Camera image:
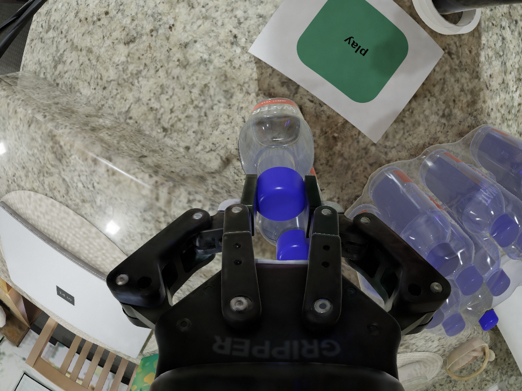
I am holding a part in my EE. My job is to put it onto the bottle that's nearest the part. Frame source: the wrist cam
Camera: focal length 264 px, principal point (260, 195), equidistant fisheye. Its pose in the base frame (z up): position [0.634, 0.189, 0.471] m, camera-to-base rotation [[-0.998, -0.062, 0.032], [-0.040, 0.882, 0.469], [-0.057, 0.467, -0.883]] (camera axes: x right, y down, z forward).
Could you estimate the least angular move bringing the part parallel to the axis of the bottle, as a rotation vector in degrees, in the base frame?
[16, 1, 0]
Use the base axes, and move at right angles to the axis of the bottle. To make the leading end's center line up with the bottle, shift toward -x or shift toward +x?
+x
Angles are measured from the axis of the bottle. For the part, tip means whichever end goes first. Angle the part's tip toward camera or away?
away
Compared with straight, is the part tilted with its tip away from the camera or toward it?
It's tilted with its tip toward the camera.
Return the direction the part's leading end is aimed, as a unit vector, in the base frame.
[0.01, -0.27, -0.96]
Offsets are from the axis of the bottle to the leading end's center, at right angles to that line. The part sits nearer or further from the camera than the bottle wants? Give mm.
Further, 5.9 mm.
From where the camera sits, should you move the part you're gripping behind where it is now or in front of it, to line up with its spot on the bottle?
In front
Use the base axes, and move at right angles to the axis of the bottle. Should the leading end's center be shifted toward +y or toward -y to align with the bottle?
-y
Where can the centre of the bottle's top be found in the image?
(276, 173)
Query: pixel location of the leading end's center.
(280, 185)
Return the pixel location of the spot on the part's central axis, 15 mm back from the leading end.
(280, 201)
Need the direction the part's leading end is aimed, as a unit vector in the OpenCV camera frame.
[0.05, -0.69, 0.73]
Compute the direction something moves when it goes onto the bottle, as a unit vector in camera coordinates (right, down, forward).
[0.06, -0.47, 0.88]
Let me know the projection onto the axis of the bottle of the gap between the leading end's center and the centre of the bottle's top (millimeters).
6.5
